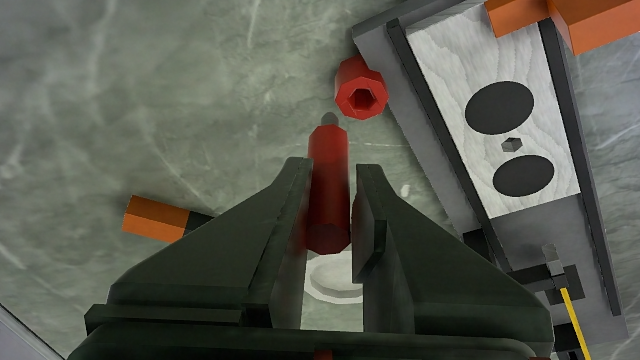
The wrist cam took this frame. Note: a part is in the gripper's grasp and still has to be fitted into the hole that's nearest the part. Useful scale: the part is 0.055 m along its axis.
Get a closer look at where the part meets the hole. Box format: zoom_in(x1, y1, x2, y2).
zoom_in(240, 60, 390, 210)
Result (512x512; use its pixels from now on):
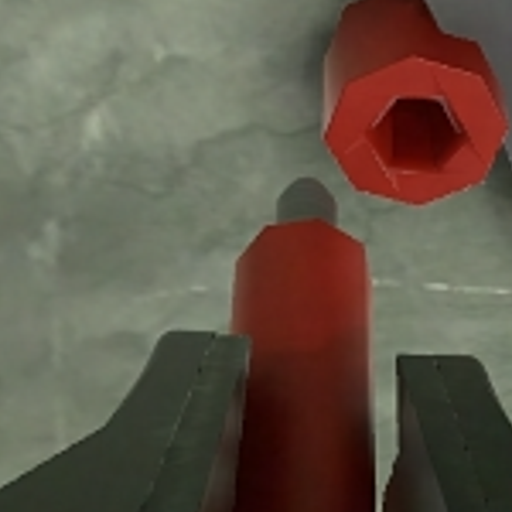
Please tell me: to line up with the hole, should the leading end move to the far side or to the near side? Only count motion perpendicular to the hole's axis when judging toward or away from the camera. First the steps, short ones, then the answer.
Leading end at [306, 191], hole at [415, 135]
Gap along the axis ≈ 13.0 mm
Pushed straight in, it lands at [308, 113]
Its miss has a component of 23.9 px to the near side
Scale that way ≈ 7.92 px/mm
Offset = 23.9 / 7.92 = 3.0 mm
Final answer: far side
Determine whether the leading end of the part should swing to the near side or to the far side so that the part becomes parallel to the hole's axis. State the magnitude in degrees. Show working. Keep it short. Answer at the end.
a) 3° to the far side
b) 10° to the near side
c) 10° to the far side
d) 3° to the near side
If it were straight, the part would be seen about 38° from end-on
It's seen about 35° from end-on
Its back end leans 38 - 35 = 3° to the near side, so its leading end points to the far side
Final answer: d
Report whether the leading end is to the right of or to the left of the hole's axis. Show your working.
Leading end at [306, 191], hole at [415, 135]
Gap along the axis ≈ 13.0 mm
Pushed straight in, it lands at [308, 113]
Its miss has a component of 106.5 px left
Scale that way ≈ 9.64 px/mm
Offset = 106.5 / 9.64 = 11.0 mm
Final answer: left
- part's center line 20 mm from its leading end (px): [302, 319]
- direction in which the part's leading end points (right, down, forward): [0.03, -0.67, 0.74]
